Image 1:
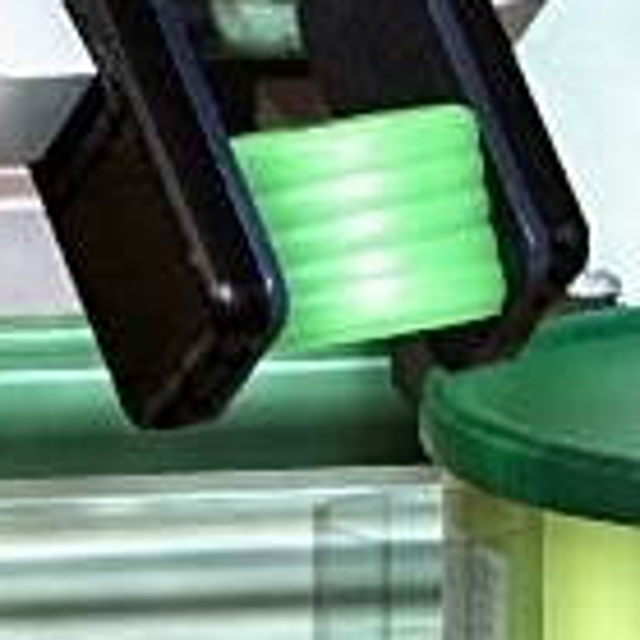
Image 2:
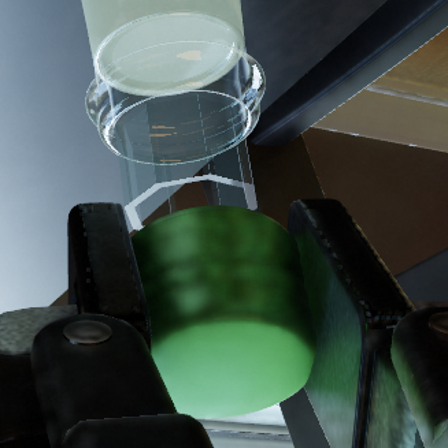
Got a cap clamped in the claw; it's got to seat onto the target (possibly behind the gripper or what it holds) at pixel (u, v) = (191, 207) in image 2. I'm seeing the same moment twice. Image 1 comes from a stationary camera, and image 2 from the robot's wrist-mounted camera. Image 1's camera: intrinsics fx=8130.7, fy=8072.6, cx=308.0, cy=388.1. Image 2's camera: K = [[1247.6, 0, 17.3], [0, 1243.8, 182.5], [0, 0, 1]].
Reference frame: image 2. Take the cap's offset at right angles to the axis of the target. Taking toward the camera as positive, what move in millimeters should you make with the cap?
-9.8 mm
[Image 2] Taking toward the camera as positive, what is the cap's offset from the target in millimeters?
9.8 mm
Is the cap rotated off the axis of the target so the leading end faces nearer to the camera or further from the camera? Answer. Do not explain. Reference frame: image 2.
further
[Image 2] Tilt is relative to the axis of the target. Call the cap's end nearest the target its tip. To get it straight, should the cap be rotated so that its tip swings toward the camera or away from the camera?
Toward the camera
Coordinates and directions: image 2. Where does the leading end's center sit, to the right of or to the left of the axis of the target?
right
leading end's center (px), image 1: x=356, y=334
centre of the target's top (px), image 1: x=427, y=516
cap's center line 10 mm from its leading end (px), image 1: x=337, y=216
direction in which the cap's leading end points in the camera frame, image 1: [0.16, 0.99, 0.05]
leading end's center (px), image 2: x=205, y=263
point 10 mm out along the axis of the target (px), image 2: x=200, y=268
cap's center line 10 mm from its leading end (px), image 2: x=214, y=322
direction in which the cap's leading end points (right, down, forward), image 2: [-0.02, -0.74, 0.67]
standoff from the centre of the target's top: 13.6 mm
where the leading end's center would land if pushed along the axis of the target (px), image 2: x=192, y=176
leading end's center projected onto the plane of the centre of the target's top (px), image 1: x=356, y=492
